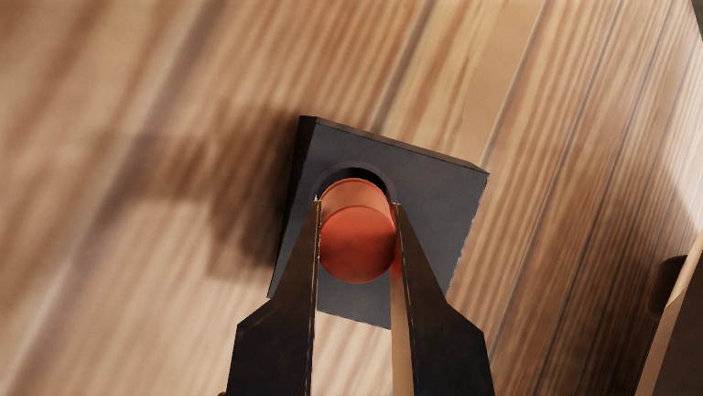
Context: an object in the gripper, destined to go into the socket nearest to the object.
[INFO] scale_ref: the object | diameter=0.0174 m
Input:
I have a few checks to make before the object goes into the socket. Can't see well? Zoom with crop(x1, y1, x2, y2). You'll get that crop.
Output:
crop(260, 110, 420, 270)
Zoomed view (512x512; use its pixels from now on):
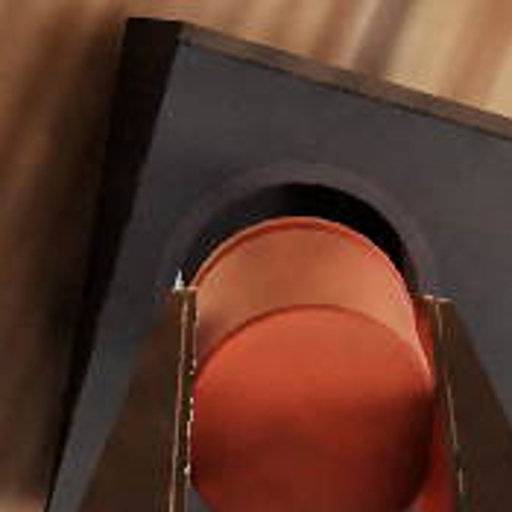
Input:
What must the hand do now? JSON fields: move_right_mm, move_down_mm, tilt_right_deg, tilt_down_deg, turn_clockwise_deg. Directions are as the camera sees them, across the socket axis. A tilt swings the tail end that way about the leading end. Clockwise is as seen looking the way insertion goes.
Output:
{"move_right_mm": 0.3, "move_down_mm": 0.1, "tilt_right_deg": 0, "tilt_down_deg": -1, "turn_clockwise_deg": 0}
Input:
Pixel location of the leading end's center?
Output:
(297, 329)
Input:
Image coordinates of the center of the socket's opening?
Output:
(297, 303)
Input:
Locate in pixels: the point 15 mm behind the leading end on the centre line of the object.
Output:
(305, 389)
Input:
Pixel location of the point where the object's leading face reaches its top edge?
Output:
(297, 215)
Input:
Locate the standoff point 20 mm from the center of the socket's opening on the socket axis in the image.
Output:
(307, 371)
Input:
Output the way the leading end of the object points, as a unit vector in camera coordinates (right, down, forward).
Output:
[-0.03, -0.24, 0.97]
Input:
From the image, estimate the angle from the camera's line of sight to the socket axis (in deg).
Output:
13
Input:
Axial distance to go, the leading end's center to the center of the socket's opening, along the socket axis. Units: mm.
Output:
Can't tell exactly from nearly end-on: probably 1 to 15 mm. A side view would help.
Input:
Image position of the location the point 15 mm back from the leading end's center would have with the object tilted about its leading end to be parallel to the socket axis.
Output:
(305, 384)
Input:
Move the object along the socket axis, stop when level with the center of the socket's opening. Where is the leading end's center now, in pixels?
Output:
(294, 302)
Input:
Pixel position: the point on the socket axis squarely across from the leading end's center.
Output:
(301, 330)
